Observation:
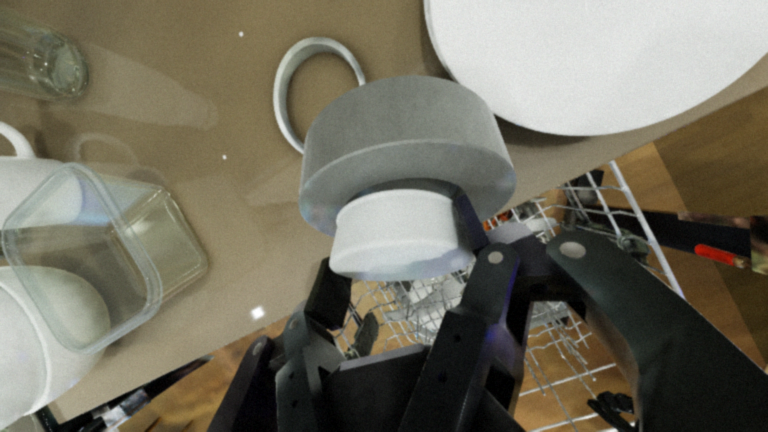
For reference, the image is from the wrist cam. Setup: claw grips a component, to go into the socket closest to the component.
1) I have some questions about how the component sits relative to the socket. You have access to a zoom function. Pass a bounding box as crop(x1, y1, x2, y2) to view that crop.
crop(270, 90, 510, 330)
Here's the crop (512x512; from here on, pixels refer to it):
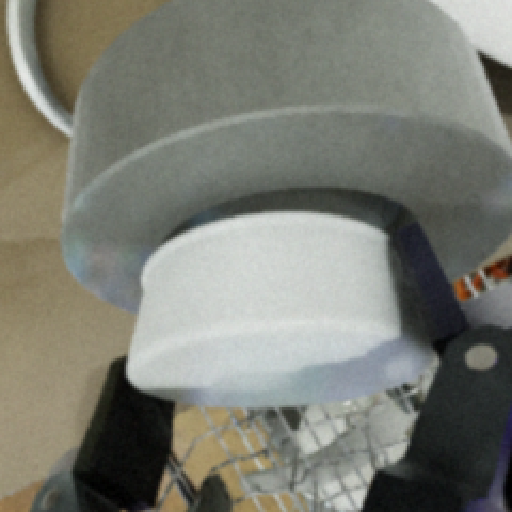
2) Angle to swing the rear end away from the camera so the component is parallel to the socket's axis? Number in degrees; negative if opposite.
+1
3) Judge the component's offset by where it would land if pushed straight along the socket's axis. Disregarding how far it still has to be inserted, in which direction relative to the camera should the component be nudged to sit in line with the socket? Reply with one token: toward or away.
away
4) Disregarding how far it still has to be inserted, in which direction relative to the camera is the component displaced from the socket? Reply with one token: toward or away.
toward
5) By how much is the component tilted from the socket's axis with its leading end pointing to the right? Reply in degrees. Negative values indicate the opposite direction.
+1
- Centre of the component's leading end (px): (272, 275)
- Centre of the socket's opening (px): (288, 262)
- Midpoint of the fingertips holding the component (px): (268, 298)
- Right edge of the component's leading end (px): (397, 264)
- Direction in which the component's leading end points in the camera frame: [-0.04, -0.89, 0.45]
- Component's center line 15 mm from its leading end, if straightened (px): (277, 328)
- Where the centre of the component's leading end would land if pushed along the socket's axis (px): (270, 258)
